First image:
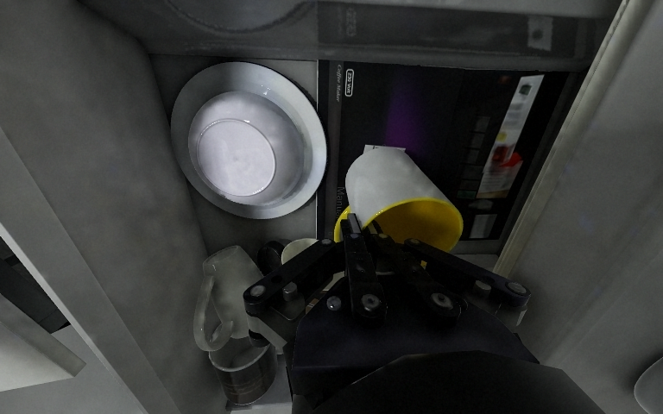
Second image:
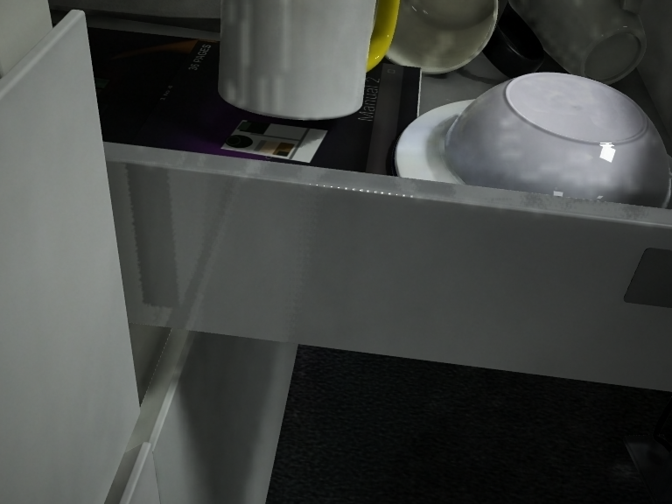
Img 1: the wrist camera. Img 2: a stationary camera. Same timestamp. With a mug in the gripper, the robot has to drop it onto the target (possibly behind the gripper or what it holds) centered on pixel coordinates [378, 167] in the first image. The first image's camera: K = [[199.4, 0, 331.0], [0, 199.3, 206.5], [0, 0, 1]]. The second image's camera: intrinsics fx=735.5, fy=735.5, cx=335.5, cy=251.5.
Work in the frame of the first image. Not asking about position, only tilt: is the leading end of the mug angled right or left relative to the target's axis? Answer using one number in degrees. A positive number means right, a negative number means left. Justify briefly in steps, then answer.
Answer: Leading end at (379, 180)
50 mm back along its center line: (391, 205)
If it were straight, that would be at (394, 195)
The difference has a component of 1.1 px left
At about 1.03 px/mm, that's 1.1 / 1.03 = 1.1 mm
Its back end leans asin(1.1 / 50) = 1° that way, so its leading end points right
Answer: 1

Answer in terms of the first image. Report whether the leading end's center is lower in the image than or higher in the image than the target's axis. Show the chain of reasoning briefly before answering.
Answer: Leading end at (379, 180), target at (378, 167)
Gap along the axis ≈ 16.5 mm
Pushed straight on, it lands at (375, 176)
Its miss has a component of 8.3 px down in the image
Scale that way ≈ 0.8 px/mm
Offset = 8.3 / 0.8 = 10.4 mm
Answer: lower

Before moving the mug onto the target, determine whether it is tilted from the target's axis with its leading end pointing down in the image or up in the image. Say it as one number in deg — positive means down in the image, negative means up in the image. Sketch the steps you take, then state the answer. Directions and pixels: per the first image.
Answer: Leading end at (379, 180)
50 mm back along its center line: (391, 205)
If it were straight, that would be at (394, 195)
The difference has a component of 10.4 px down in the image
At about 0.98 px/mm, that's 10.4 / 0.98 = 10.6 mm
Its back end leans asin(10.6 / 50) = 12° that way, so its leading end points up in the image
Answer: -12

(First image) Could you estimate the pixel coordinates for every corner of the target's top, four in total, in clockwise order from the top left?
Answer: (316, 58), (465, 68), (419, 239), (315, 240)

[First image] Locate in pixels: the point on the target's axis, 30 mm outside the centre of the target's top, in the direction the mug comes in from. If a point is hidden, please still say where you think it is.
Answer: (386, 174)

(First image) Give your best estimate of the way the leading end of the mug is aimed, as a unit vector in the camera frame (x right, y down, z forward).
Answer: [-0.05, -0.60, 0.79]

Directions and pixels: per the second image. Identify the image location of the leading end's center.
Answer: (290, 98)

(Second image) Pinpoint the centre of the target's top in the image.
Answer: (281, 132)

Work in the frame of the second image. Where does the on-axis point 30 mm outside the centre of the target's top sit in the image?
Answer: (283, 84)

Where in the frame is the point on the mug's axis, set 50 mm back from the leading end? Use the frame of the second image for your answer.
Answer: (298, 5)

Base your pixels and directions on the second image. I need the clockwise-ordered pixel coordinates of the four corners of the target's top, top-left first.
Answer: (197, 40), (422, 67), (408, 273), (75, 228)

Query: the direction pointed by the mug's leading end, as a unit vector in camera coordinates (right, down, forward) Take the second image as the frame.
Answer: [-0.11, 0.88, 0.46]

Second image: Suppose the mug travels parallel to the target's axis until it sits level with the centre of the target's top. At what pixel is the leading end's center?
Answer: (289, 124)

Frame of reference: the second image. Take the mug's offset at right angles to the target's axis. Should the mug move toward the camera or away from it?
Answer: toward

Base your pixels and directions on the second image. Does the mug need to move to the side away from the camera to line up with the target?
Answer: No

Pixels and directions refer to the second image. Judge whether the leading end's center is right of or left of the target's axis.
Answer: right

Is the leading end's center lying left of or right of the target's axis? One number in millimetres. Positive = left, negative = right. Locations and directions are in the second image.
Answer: -4.4
